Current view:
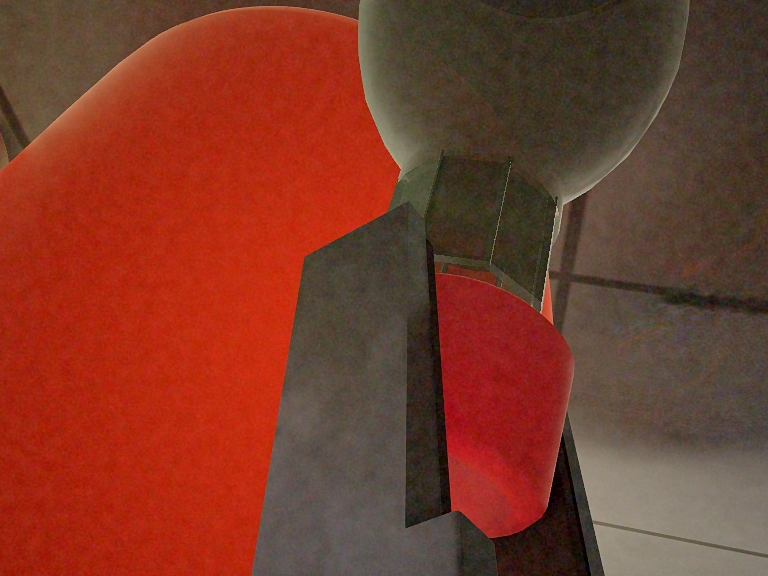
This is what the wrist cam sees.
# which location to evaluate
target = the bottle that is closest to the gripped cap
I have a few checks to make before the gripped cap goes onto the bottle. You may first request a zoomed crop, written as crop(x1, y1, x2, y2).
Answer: crop(260, 160, 630, 530)
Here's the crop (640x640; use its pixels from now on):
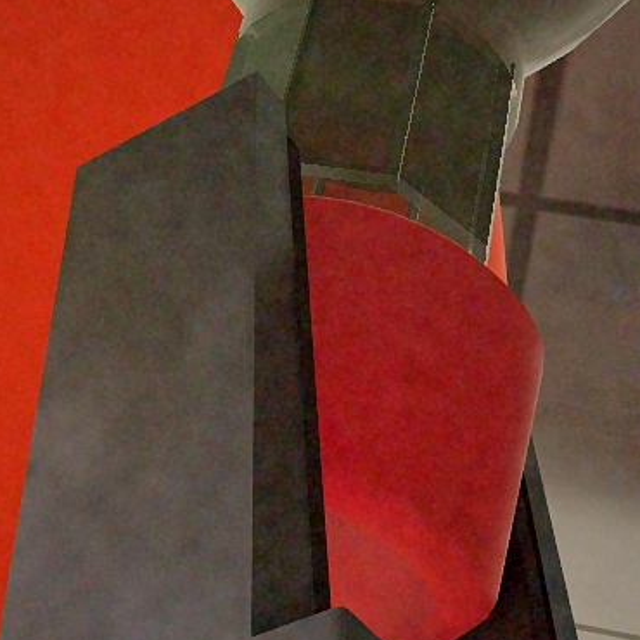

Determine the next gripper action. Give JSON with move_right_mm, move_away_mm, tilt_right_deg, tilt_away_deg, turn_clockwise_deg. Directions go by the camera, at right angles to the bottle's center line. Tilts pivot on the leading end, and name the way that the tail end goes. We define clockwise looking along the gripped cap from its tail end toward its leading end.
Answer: {"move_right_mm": -2.0, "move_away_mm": 0.2, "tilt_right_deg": 4, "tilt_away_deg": -1, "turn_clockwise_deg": 0}
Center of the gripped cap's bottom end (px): (348, 307)
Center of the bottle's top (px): (333, 262)
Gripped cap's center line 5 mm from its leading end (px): (333, 359)
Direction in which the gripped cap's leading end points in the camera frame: [0.29, -0.77, 0.57]
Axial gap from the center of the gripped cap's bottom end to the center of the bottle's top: 4.1 mm
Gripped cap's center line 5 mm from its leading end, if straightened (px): (337, 360)
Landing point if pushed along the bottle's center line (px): (357, 266)
